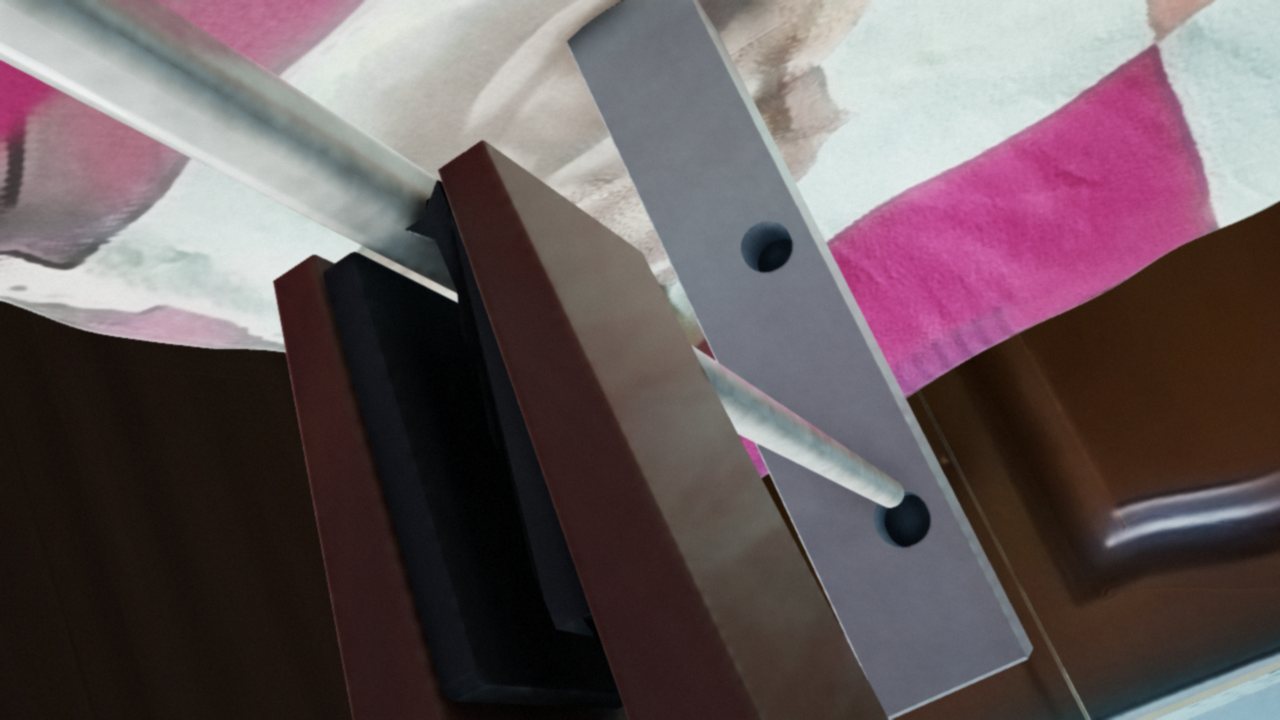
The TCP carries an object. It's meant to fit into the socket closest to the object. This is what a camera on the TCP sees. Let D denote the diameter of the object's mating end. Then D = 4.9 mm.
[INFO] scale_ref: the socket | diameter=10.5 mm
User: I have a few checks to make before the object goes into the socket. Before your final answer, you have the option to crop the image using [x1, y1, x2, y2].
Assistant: [820, 420, 1010, 610]
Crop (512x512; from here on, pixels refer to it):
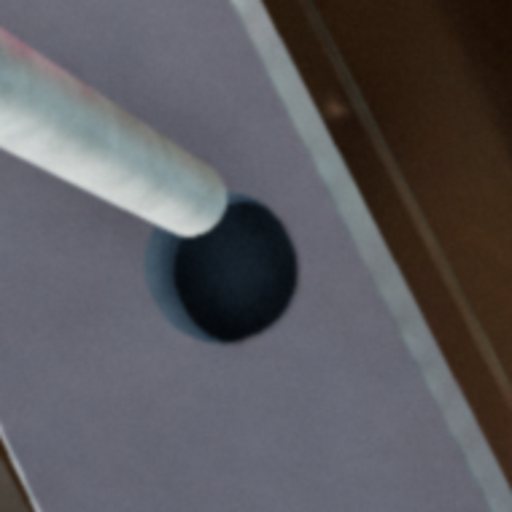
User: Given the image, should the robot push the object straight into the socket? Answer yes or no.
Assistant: No. Tilt the object's tail end 9 deg to the right and 7 deg toward the bottom of the picture, pivoting on its leading end. Shift the object 2.4 mm to the left and 3.0 mm toward the bottom of the picture. Then push it straight in.
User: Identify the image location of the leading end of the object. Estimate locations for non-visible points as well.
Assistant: (194, 201)
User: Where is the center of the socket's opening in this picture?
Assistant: (220, 267)
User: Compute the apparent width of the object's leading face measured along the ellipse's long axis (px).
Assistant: 76
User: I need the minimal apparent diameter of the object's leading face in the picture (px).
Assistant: 72
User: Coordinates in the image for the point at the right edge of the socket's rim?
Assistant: (297, 266)
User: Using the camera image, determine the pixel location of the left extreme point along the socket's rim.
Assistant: (144, 267)
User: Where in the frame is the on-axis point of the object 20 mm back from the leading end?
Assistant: (93, 143)
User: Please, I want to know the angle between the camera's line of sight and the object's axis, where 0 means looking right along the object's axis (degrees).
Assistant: 19
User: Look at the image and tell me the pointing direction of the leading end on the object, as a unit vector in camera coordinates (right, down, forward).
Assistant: [0.45, 0.25, 0.85]
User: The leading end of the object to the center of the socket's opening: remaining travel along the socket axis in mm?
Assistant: Can't tell exactly from nearly end-on: probably 14 to 40 mm. A look from the side would help.
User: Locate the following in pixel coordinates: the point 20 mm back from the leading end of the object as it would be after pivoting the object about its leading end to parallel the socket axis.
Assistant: (148, 183)
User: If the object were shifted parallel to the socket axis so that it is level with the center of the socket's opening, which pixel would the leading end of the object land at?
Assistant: (253, 224)
